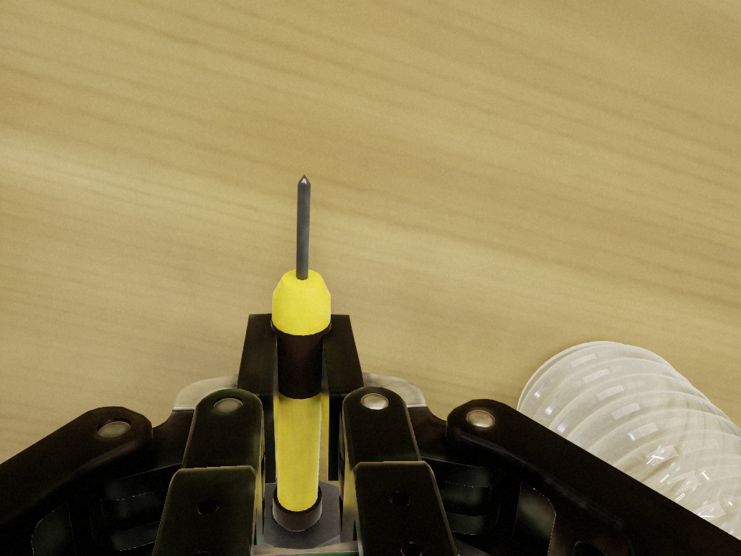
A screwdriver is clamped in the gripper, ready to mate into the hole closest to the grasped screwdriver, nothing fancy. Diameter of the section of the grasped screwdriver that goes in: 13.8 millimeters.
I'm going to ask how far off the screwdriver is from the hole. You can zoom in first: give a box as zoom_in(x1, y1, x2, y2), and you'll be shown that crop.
zoom_in(120, 266, 410, 556)
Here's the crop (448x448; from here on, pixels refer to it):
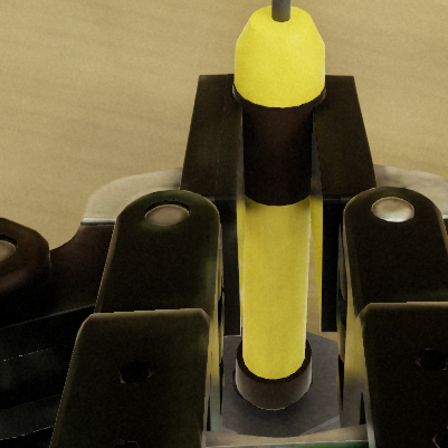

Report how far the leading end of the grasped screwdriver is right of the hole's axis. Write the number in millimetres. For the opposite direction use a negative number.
0

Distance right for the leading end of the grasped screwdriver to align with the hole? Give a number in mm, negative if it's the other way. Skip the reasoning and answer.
0

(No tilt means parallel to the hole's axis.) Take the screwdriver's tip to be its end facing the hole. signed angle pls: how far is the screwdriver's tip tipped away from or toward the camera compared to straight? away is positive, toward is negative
+9.2°

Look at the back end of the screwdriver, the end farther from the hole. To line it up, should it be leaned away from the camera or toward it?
Away

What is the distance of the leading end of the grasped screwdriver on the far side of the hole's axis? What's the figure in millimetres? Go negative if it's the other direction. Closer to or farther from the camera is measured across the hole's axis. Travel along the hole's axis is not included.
-5

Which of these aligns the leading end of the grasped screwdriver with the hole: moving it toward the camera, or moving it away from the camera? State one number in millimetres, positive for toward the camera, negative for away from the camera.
-5

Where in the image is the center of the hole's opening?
[272, 377]

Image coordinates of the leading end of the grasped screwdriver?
[273, 387]

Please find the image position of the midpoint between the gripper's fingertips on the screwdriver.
[277, 130]

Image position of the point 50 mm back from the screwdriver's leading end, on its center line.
[277, 178]

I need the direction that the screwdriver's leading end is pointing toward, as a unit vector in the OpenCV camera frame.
[-0.07, 0.86, 0.51]

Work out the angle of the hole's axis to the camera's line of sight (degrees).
48.5°

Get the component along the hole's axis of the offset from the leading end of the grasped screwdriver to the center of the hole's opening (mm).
2 mm

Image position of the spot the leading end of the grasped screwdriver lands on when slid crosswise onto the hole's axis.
[272, 368]

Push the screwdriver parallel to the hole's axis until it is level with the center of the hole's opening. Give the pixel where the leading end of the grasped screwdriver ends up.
[273, 396]
